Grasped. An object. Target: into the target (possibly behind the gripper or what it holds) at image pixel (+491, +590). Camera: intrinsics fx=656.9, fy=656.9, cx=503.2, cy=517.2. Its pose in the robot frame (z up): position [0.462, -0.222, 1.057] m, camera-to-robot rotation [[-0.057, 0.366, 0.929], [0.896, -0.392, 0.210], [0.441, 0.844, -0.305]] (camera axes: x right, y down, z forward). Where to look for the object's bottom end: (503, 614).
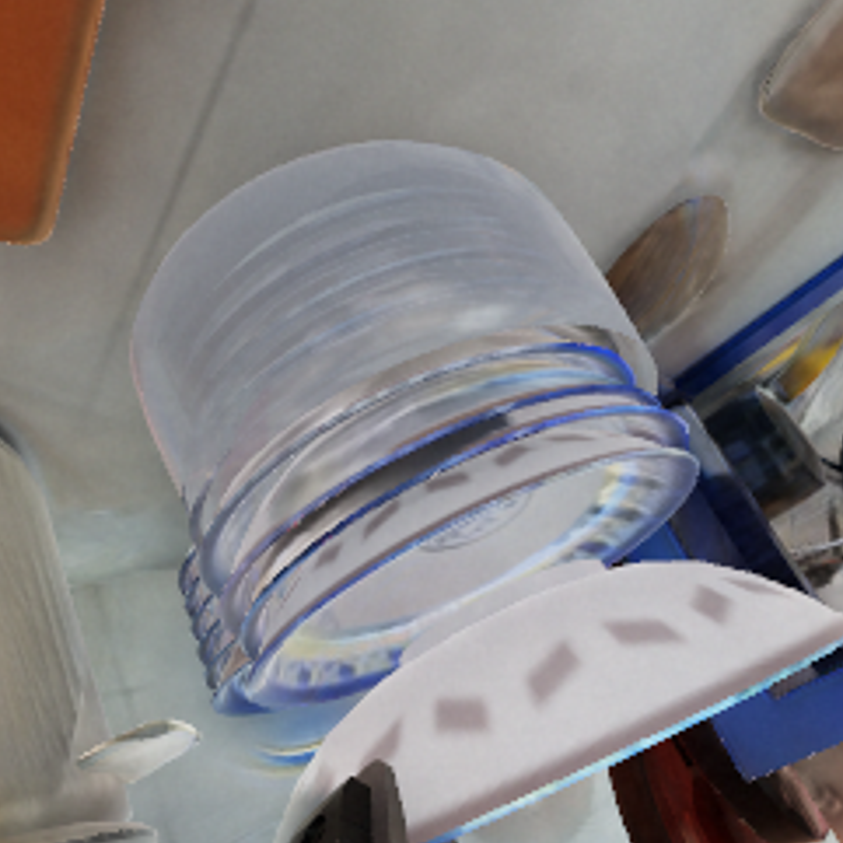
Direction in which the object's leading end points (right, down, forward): [-0.42, -0.85, 0.32]
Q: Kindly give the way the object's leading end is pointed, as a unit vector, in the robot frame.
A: [0.01, 0.02, -1.00]
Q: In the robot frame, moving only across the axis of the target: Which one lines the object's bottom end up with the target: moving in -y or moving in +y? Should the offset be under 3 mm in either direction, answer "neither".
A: +y
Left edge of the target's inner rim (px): (285, 693)
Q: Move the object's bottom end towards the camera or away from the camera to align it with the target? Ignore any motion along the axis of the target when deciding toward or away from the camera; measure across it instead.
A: Away
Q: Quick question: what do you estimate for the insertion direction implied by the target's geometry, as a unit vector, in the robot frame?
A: [0.00, 0.00, -1.00]
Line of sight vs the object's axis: 79 degrees
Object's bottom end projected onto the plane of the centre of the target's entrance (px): (481, 570)
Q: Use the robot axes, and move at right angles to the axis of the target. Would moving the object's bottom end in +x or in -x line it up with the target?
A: +x
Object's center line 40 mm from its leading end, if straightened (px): (562, 733)
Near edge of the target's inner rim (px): (458, 524)
